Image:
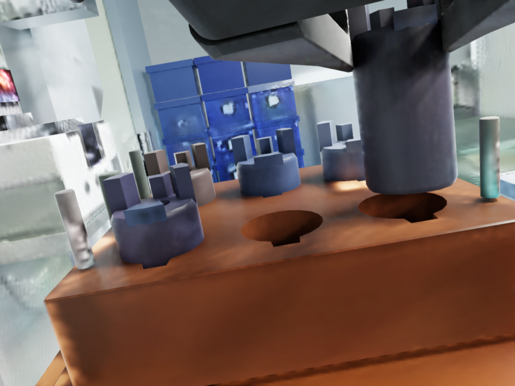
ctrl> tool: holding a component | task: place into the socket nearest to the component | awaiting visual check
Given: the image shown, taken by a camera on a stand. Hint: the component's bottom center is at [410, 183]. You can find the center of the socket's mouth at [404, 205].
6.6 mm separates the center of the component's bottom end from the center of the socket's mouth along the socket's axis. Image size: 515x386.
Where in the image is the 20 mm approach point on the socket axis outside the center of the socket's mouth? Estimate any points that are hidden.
[400, 148]
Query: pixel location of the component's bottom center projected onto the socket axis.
[403, 186]
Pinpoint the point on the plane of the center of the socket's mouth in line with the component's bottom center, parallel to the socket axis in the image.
[411, 201]
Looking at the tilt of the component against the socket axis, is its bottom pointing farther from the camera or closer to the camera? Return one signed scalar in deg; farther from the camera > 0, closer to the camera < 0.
-2.1
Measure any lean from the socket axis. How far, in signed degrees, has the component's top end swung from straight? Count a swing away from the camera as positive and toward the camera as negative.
+2.1°
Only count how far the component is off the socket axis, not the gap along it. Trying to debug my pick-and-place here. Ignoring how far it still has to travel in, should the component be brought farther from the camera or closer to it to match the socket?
Closer
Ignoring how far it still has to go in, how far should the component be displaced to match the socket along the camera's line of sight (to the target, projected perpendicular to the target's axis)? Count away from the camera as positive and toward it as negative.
-3.3 mm
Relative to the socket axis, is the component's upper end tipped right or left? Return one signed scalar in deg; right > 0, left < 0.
-1.4
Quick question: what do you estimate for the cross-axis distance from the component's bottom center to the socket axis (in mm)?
4.1 mm
